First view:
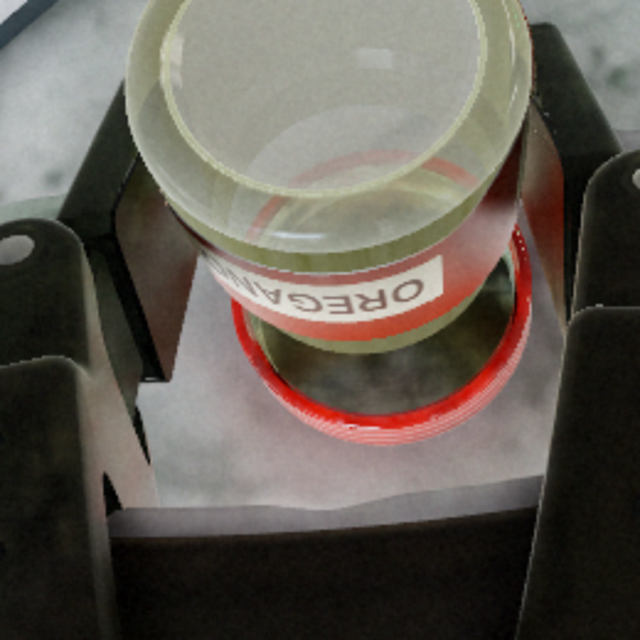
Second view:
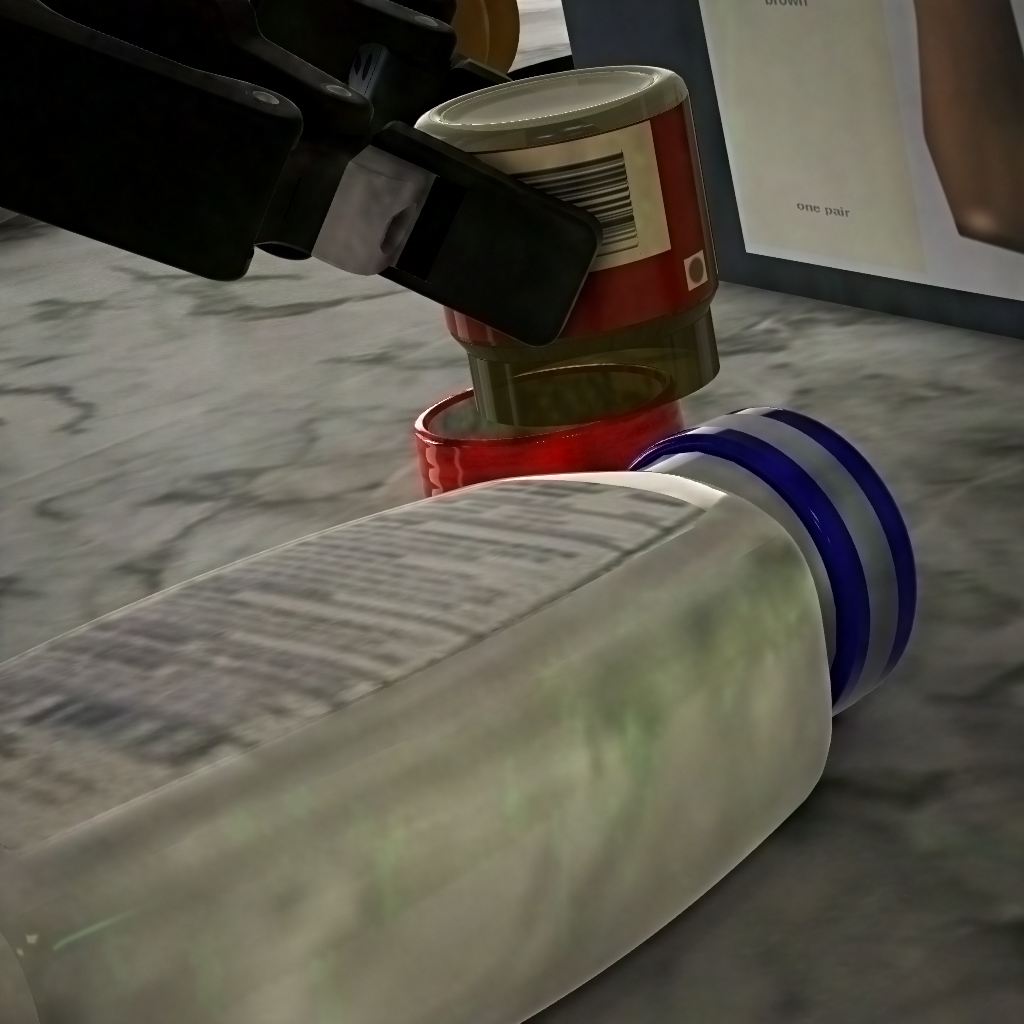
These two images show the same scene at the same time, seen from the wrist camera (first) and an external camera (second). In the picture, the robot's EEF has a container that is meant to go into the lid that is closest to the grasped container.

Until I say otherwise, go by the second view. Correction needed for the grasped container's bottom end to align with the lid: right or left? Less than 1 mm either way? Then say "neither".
Left

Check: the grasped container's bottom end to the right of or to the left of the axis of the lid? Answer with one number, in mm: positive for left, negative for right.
-9.1

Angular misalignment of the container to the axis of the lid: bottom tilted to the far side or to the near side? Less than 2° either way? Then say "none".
none

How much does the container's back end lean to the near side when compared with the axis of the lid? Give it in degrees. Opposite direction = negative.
+1.1

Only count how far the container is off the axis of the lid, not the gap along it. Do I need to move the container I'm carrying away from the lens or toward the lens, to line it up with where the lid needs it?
I need to move it away from the lens.
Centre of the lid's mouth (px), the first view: (378, 281)
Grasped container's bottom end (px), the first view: (362, 223)
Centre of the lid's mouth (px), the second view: (544, 401)
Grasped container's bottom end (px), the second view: (598, 386)
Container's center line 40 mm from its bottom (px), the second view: (554, 147)
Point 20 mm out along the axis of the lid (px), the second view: (522, 283)
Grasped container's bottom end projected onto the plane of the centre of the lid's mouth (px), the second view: (599, 392)
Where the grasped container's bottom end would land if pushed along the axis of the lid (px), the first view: (363, 225)
